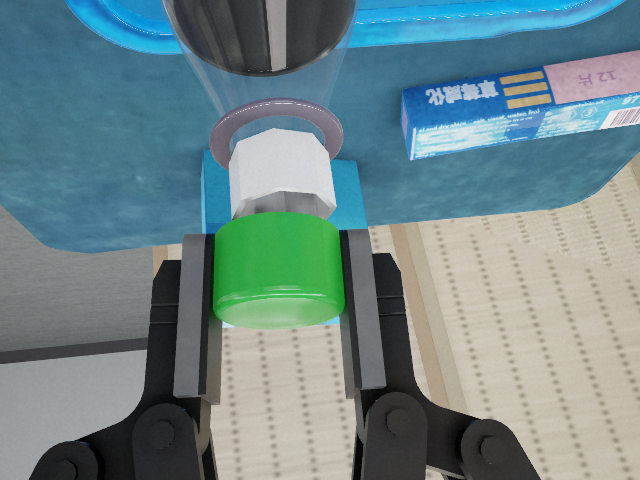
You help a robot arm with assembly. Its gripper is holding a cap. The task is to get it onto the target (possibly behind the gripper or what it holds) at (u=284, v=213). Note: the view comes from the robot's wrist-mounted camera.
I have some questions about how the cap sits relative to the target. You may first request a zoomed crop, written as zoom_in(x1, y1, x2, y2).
zoom_in(140, 130, 370, 360)
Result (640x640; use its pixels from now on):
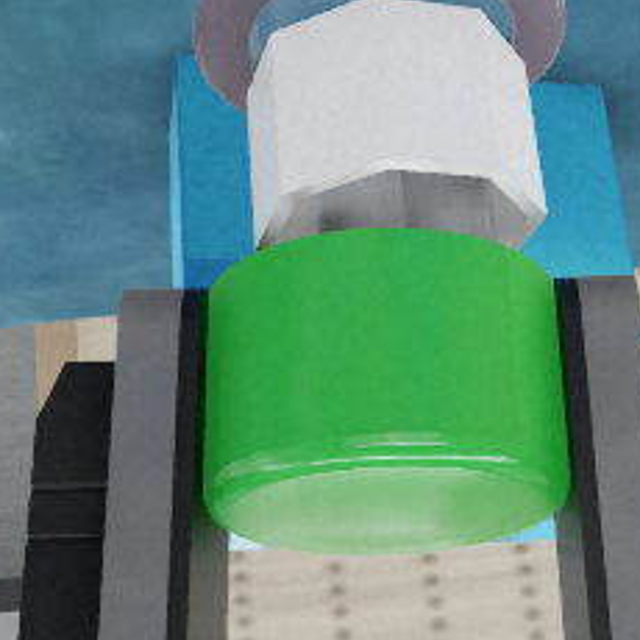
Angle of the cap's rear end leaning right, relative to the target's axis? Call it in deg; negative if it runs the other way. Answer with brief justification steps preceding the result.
Leading end at (383, 305)
10 mm back along its center line: (386, 412)
If it were straight, that would be at (393, 411)
The difference has a component of 7.0 px left
At about 11.7 px/mm, that's 7.0 / 11.7 = 0.6 mm
Its rear end leans asin(0.6 / 10) = 3° that way, so its leading end points right
=> -3
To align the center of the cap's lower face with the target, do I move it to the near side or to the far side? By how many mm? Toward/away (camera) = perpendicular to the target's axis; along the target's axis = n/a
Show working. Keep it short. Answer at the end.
Leading end at (383, 305), target at (401, 232)
Gap along the axis ≈ 4.3 mm
Pushed straight on, it lands at (379, 262)
Its miss has a component of 27.3 px to the far side
Scale that way ≈ 5.19 px/mm
Offset = 27.3 / 5.19 = 5.3 mm
=> 5.3 mm to the near side
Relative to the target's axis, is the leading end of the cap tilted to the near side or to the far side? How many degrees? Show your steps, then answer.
If it were straight, the cap would be seen about 65° from end-on
It's seen about 66° from end-on
Its rear end leans 66 - 65 = 1° to the far side, so its leading end points to the near side
=> 1° to the near side
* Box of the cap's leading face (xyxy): [207, 227, 555, 368]
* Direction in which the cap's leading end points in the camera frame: [-0.06, -0.91, 0.40]
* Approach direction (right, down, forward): [-0.12, -0.90, 0.41]
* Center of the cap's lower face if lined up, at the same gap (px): (406, 277)
